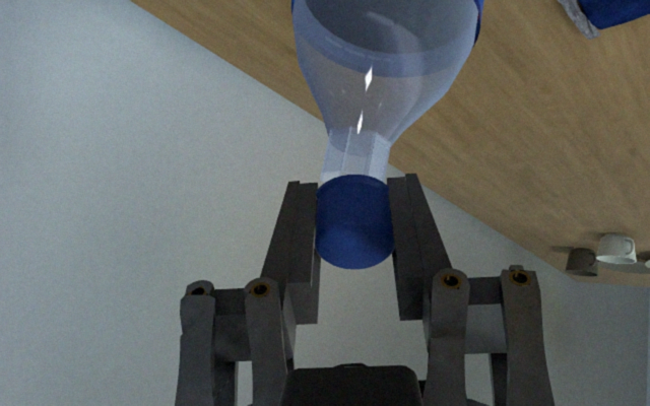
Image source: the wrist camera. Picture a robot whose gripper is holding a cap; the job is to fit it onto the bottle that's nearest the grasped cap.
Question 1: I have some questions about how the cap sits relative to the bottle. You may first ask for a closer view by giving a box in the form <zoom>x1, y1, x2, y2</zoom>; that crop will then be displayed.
<zoom>280, 120, 440, 280</zoom>
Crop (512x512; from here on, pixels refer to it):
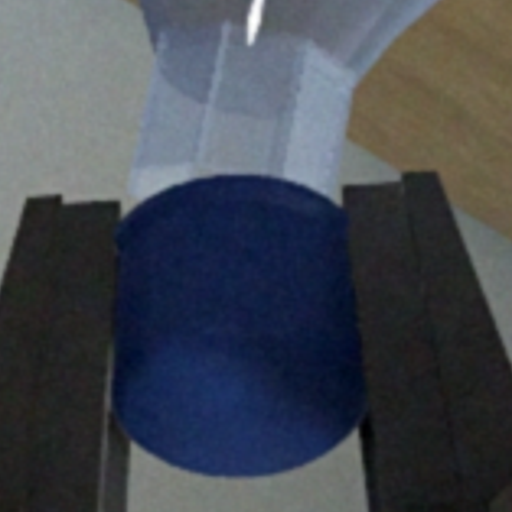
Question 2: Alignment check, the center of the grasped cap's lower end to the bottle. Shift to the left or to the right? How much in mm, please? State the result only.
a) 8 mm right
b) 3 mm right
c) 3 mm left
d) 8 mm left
c
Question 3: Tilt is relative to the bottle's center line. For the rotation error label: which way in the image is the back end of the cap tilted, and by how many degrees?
Right, 10°
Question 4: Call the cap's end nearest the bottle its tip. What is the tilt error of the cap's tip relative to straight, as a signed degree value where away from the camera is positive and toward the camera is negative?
+29°
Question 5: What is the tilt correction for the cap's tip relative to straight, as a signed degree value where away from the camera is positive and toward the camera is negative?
-29°
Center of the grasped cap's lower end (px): (234, 269)
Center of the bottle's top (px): (225, 201)
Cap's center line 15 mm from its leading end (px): (238, 359)
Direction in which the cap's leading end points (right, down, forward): [0.01, -0.73, 0.68]
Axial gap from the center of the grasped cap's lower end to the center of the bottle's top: 9 mm
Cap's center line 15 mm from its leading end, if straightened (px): (212, 382)
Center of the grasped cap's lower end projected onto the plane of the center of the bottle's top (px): (248, 203)
